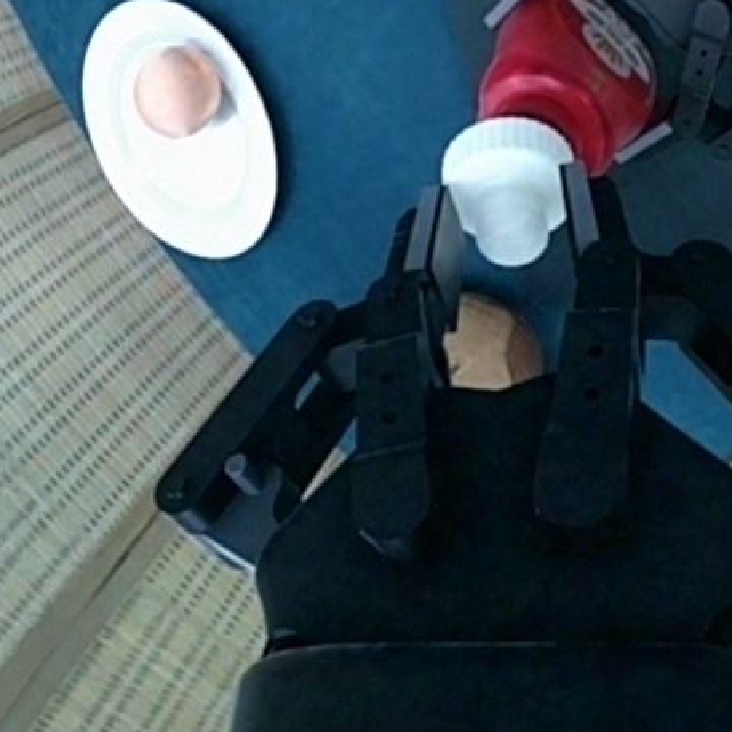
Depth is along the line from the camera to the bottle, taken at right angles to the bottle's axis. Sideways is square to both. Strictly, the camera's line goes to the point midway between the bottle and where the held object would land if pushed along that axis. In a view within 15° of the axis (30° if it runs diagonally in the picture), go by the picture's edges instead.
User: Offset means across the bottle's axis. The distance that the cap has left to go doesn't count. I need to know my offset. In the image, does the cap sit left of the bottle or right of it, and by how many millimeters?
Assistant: Left of it, 2.8 mm
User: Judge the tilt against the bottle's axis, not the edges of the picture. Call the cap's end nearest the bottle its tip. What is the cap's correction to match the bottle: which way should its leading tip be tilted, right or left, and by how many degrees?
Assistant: Right, 23 degrees
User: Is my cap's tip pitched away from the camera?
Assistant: No.
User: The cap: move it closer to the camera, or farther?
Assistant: Closer
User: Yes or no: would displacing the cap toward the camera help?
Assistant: Yes
